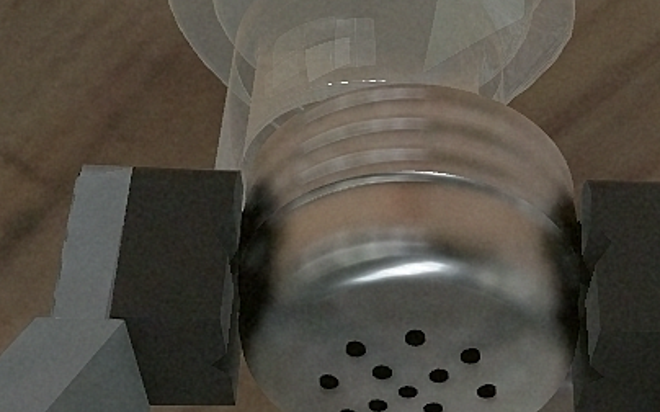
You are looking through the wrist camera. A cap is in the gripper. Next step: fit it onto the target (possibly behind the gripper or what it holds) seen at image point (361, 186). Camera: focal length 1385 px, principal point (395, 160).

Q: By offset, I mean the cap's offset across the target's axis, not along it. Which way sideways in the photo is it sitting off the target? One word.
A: right
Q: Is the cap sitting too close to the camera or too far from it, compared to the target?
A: Too close
